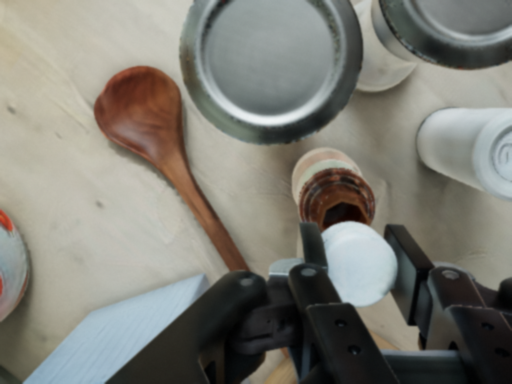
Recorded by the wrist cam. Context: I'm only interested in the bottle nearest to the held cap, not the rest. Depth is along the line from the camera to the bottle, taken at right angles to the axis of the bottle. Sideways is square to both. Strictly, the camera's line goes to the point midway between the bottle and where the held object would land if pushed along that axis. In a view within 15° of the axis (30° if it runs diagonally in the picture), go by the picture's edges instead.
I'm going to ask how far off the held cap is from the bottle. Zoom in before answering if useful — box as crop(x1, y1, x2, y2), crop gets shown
crop(260, 190, 410, 340)
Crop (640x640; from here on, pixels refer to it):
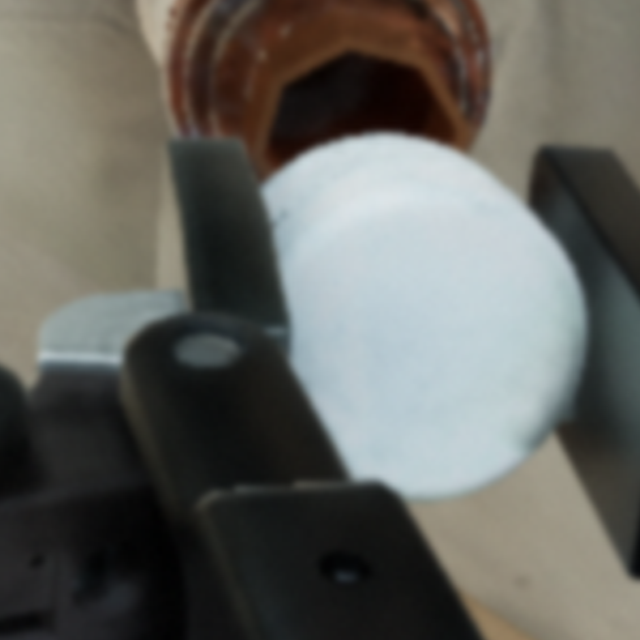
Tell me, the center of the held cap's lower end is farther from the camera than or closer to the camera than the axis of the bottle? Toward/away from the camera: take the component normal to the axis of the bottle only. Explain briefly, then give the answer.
Leading end at [377, 287], bottle at [359, 142]
Gap along the axis ≈ 35.9 mm
Pushed straight on, it lands at [336, 181]
Its miss has a component of 27.9 px farther from the camera
Scale that way ≈ 8.58 px/mm
Offset = 27.9 / 8.58 = 3.3 mm
Answer: Farther
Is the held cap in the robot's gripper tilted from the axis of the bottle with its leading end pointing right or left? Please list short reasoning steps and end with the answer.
Leading end at [377, 287]
20 mm back along its center line: [426, 353]
If it were straight, that would be at [408, 368]
The difference has a component of 22.0 px right
At about 12.12 px/mm, that's 22.0 / 12.12 = 1.8 mm
Its tail end leans asin(1.8 / 20) = 5° that way, so its leading end points left
Answer: Left
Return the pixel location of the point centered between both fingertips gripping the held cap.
[377, 235]
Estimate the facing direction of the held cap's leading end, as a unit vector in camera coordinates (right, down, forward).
[0.01, -0.12, 0.99]
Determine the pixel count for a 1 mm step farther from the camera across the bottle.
8.6
